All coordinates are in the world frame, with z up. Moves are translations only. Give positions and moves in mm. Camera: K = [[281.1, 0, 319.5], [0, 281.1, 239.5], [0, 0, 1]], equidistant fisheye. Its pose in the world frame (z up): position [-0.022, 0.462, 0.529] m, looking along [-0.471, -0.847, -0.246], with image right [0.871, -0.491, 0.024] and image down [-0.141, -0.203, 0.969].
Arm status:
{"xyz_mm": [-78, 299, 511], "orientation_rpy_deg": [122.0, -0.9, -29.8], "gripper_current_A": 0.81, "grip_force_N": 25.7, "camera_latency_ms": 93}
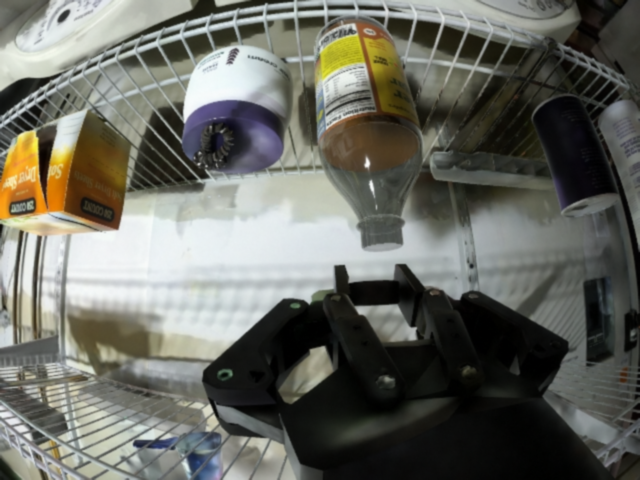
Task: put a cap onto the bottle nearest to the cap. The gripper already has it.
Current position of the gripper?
[-78, 299, 511]
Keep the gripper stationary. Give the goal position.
[-78, 299, 511]
